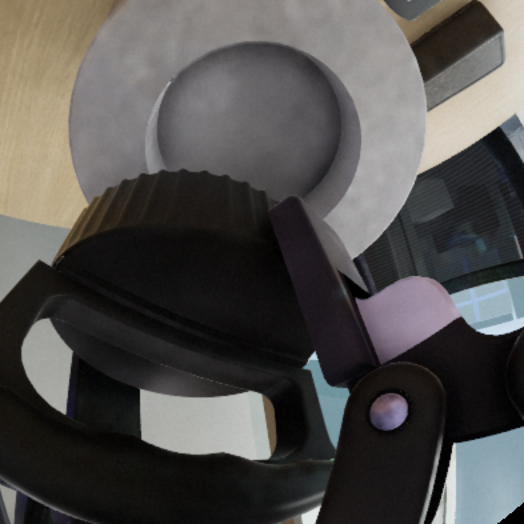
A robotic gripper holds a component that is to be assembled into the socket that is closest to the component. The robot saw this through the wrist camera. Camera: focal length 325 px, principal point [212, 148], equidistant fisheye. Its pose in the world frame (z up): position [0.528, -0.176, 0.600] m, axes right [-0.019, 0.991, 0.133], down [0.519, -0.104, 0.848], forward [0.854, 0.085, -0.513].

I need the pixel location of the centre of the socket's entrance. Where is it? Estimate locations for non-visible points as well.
[256, 155]
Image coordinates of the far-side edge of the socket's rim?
[253, 245]
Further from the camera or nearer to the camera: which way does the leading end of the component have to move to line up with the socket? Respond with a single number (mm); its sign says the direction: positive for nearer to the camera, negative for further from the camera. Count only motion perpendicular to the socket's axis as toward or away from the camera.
25.7
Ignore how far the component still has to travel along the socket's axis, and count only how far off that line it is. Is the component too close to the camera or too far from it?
Too far
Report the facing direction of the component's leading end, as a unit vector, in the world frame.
[0.60, 0.14, -0.79]
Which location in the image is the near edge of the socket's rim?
[257, 40]
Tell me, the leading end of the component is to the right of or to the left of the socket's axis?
left
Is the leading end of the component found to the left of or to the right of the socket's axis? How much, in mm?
20.4 mm left
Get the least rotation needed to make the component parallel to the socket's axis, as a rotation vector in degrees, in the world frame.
[0, 0, 0]
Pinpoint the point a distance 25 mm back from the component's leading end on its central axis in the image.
[180, 353]
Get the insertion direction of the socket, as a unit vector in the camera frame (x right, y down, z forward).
[0.03, -0.36, 0.93]
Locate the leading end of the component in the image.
[188, 278]
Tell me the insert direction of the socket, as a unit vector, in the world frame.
[0.61, 0.14, -0.78]
